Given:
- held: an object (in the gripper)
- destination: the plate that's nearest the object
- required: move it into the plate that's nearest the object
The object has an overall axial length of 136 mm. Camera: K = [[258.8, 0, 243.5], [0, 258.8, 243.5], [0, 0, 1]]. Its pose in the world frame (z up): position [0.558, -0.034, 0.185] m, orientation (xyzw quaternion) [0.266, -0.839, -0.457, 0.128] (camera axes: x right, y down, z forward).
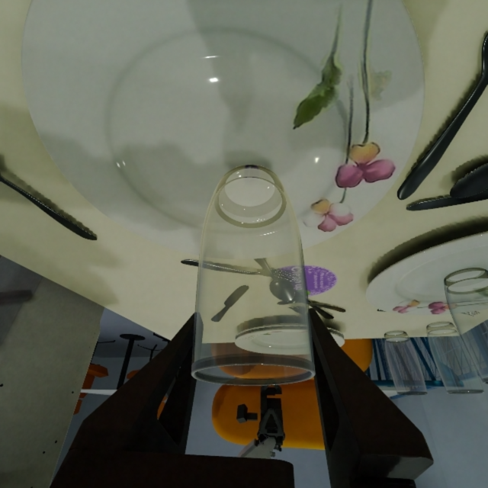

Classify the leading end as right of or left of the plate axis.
Right

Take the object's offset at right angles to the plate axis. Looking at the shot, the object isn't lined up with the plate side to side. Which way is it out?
Right

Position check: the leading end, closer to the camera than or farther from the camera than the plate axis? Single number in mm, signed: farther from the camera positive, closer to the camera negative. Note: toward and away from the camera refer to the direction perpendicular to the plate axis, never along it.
0.8

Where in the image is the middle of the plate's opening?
(227, 178)

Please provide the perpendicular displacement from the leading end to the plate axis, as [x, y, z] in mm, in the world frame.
[16.4, 8.9, 0.0]

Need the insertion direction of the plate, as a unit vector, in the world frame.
[0.00, 0.00, -1.00]

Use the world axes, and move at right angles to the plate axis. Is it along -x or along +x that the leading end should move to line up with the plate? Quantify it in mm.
16.4 mm +x

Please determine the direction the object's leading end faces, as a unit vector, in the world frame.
[0.00, 0.05, -1.00]

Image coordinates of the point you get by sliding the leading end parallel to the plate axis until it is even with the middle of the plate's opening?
(250, 180)

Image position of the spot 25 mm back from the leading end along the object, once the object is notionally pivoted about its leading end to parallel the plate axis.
(249, 212)

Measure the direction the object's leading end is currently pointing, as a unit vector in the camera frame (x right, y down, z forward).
[0.00, -0.81, 0.59]

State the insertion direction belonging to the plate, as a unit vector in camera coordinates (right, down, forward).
[0.03, -0.84, 0.55]

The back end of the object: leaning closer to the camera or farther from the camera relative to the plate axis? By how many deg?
3 deg closer

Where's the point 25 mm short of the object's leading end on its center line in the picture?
(250, 211)
